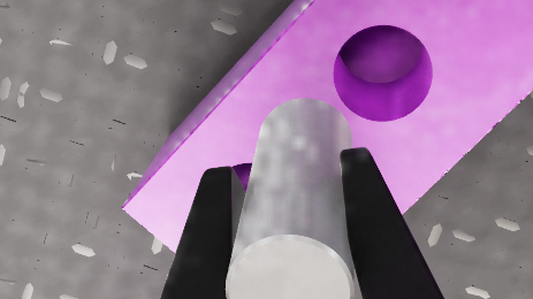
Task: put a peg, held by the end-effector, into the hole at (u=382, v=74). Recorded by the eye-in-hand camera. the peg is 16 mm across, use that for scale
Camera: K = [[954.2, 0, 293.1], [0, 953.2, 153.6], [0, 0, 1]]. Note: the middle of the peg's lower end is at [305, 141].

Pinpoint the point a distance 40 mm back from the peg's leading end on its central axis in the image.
[293, 257]
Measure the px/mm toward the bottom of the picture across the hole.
5.5
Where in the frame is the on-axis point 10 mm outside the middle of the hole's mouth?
[383, 87]
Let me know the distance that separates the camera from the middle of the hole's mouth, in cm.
17.1 cm
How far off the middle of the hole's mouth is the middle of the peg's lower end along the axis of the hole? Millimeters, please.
Hard to tell from nearly end-on: probably 0 to 18 mm. A look from the side would settle it.
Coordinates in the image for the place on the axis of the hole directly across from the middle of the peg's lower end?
[383, 88]
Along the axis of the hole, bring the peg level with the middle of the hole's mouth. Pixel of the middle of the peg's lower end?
[309, 123]
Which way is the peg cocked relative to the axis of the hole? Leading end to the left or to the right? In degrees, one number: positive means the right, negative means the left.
-1.0
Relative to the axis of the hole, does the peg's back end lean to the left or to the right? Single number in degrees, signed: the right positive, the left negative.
1.0
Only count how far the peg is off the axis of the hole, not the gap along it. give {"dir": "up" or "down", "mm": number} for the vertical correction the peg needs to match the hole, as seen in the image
{"dir": "up", "mm": 9.4}
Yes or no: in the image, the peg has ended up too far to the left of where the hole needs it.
Yes
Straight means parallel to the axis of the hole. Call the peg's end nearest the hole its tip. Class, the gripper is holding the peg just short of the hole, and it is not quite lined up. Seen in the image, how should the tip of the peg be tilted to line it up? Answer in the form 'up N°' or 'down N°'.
down 5.5°
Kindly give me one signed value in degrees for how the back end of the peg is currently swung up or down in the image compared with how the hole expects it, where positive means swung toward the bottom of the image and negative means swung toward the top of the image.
+5.5°
